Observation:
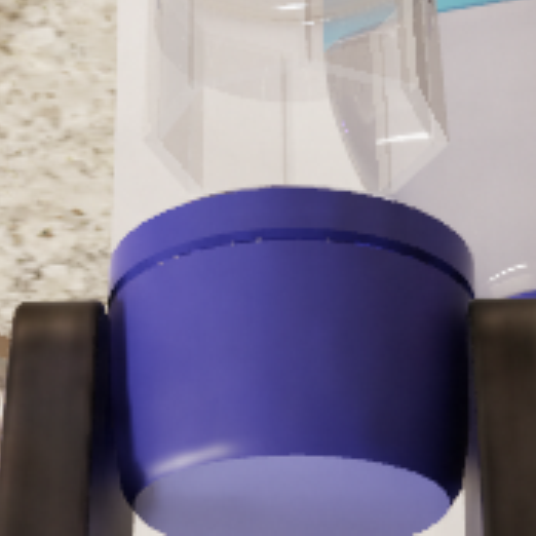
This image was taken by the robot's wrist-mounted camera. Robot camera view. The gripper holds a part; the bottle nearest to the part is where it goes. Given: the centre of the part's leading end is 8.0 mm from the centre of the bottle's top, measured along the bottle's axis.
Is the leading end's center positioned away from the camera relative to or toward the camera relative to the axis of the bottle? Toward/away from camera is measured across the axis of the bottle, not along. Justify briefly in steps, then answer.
Leading end at (292, 265), bottle at (297, 142)
Gap along the axis ≈ 8.0 mm
Pushed straight on, it lands at (290, 185)
Its miss has a component of 42.1 px away from the camera
Scale that way ≈ 5.57 px/mm
Offset = 42.1 / 5.57 = 7.6 mm
=> away
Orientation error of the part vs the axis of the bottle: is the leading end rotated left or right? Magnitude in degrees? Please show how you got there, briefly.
Leading end at (292, 265)
20 mm back along its center line: (292, 490)
If it were straight, that would be at (297, 491)
The difference has a component of 4.6 px left
At about 12.47 px/mm, that's 4.6 / 12.47 = 0.4 mm
Its tail end leans asin(0.4 / 20) = 1° that way, so its leading end points right
=> right, 1 degree
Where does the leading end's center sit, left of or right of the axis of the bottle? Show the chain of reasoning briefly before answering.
Leading end at (292, 265), bottle at (297, 142)
Gap along the axis ≈ 8.0 mm
Pushed straight on, it lands at (290, 185)
Its miss has a component of 8.1 px left
Scale that way ≈ 11.36 px/mm
Offset = 8.1 / 11.36 = 0.7 mm
=> left
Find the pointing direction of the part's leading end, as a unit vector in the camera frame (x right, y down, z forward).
[-0.01, -0.84, 0.54]
